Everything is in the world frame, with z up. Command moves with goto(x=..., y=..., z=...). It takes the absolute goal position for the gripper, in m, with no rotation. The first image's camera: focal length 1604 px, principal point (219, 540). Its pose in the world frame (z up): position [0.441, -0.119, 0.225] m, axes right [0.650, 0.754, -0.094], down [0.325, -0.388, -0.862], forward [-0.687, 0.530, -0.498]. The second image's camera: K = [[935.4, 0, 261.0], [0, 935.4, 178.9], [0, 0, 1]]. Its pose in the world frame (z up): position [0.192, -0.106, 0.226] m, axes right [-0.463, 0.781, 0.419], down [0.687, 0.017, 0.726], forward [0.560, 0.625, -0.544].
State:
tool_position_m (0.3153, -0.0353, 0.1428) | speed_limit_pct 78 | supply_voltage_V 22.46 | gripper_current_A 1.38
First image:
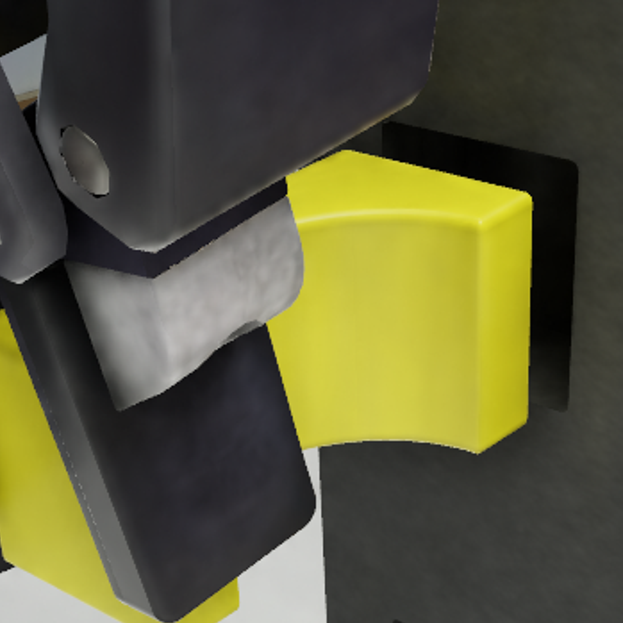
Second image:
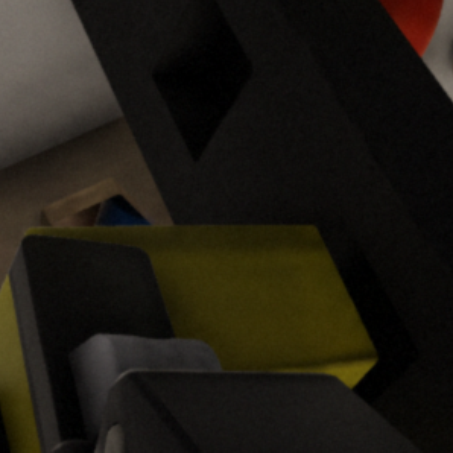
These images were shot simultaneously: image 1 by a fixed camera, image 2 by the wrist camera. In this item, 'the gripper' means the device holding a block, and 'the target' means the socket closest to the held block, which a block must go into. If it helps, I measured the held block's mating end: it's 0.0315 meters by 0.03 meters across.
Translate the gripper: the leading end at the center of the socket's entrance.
goto(x=0.3151, y=-0.0287, z=0.1432)

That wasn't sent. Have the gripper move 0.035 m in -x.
goto(x=0.2803, y=-0.0353, z=0.1428)
